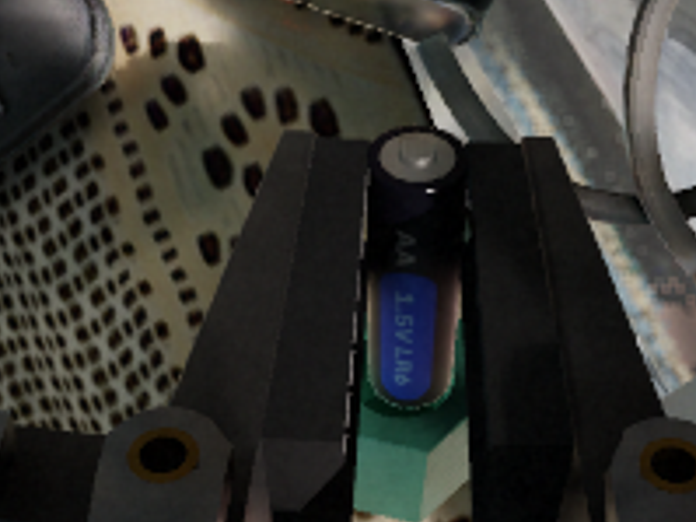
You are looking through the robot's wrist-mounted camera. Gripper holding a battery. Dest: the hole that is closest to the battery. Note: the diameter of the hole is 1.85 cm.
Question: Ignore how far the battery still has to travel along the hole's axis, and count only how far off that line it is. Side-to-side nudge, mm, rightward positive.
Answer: -2 mm

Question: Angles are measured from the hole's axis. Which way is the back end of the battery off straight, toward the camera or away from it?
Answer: Away from the camera, by 3°.

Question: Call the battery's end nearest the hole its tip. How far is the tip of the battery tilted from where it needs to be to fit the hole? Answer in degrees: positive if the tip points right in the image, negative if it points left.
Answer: +2°

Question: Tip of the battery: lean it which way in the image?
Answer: Left

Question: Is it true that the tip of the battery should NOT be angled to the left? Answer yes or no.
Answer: no

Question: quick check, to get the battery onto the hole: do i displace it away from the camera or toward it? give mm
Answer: away from the camera, 2 mm

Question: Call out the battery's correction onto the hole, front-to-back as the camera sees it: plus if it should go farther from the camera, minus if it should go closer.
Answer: +2 mm

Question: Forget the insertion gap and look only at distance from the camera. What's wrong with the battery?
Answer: Too close to the camera.
